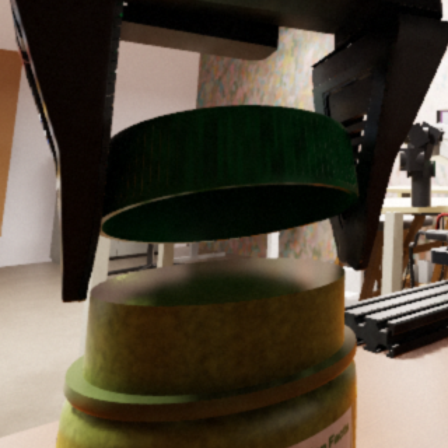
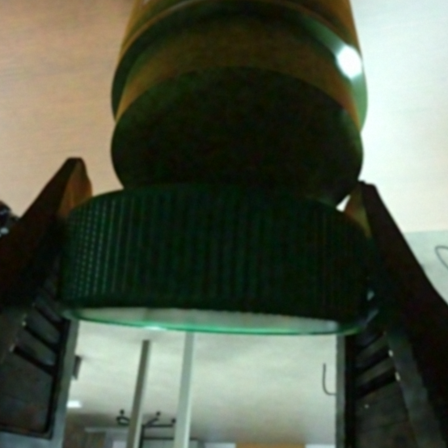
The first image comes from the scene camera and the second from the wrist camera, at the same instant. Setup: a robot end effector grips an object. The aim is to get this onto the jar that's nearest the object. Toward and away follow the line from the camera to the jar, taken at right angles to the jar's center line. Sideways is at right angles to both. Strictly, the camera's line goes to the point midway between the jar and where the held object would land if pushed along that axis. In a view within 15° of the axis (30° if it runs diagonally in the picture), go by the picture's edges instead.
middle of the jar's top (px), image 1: [227, 276]
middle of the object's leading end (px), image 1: [237, 217]
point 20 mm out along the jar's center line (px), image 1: [232, 197]
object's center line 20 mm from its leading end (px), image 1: [235, 148]
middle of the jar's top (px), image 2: [236, 172]
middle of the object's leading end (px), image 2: [217, 237]
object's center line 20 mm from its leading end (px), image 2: [212, 324]
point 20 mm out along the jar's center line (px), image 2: [233, 244]
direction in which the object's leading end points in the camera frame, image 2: [0.05, -0.95, 0.30]
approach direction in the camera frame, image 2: [0.04, -0.82, 0.57]
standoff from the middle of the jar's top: 14.3 mm
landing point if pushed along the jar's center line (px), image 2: [220, 189]
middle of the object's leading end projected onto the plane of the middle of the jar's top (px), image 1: [234, 270]

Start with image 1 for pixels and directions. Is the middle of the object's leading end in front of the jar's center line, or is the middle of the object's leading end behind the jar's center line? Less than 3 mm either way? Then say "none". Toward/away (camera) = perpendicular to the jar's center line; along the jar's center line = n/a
behind

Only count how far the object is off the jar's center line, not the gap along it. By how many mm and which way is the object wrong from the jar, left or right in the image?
1.7 mm right

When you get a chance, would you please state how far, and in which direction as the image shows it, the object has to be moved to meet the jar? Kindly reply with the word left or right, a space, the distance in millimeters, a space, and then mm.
left 1.7 mm

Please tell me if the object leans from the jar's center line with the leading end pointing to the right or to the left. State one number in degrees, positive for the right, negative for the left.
+4.6

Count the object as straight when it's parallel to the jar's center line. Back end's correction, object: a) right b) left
a

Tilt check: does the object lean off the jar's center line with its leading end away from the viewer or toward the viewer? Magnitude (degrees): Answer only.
toward, 16.2°

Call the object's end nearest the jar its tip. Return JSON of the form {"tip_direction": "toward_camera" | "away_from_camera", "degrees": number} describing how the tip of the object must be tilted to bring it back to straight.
{"tip_direction": "away_from_camera", "degrees": 16.2}
